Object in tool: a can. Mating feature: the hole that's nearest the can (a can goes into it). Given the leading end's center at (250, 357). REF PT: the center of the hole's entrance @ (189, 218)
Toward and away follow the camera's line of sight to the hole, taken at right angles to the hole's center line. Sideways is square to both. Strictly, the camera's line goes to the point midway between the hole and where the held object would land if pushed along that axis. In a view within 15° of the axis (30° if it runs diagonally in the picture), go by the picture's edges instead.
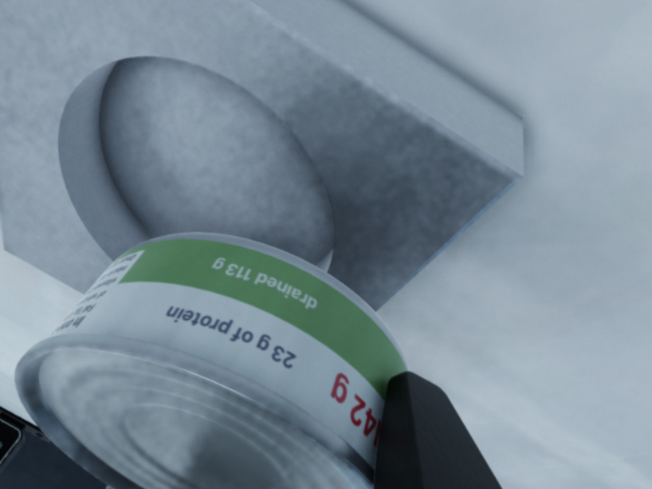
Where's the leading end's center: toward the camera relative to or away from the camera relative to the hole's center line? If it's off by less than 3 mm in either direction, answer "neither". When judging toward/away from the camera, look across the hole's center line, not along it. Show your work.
Leading end at (250, 357), hole at (189, 218)
Gap along the axis ≈ 29.8 mm
Pushed straight in, it lands at (285, 283)
Its miss has a component of 3.8 px away from the camera
Scale that way ≈ 2.38 px/mm
Offset = 3.8 / 2.38 = 1.6 mm
So: neither
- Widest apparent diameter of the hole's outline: 315 px
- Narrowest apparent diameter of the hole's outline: 218 px
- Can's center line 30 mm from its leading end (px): (202, 458)
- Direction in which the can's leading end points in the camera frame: [0.35, -0.71, 0.61]
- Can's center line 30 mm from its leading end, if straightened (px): (202, 458)
